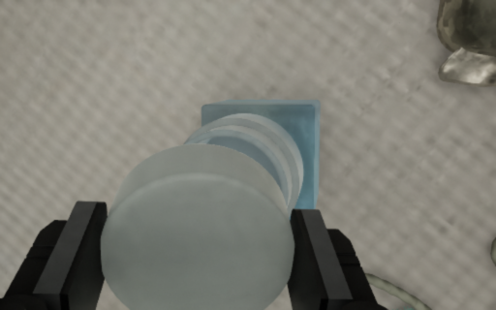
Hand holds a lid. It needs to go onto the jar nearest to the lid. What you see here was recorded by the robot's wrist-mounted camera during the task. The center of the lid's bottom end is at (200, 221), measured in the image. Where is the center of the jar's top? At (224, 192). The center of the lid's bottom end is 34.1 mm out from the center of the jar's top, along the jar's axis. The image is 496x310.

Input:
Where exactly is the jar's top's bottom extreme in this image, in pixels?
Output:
(225, 253)

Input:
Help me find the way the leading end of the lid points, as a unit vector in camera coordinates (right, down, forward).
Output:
[-0.06, -0.44, 0.90]

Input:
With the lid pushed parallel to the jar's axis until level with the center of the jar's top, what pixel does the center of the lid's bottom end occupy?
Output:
(226, 193)

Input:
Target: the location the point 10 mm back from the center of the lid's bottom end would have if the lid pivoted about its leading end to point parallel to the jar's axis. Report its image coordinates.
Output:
(190, 231)

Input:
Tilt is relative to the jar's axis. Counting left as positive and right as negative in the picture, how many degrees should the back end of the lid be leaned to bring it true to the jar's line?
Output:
13°

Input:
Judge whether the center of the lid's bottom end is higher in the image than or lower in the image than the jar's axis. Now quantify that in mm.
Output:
0.2 mm lower

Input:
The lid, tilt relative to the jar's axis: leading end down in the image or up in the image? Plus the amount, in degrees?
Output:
17 degrees up

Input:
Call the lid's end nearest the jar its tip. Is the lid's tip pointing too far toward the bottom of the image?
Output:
No
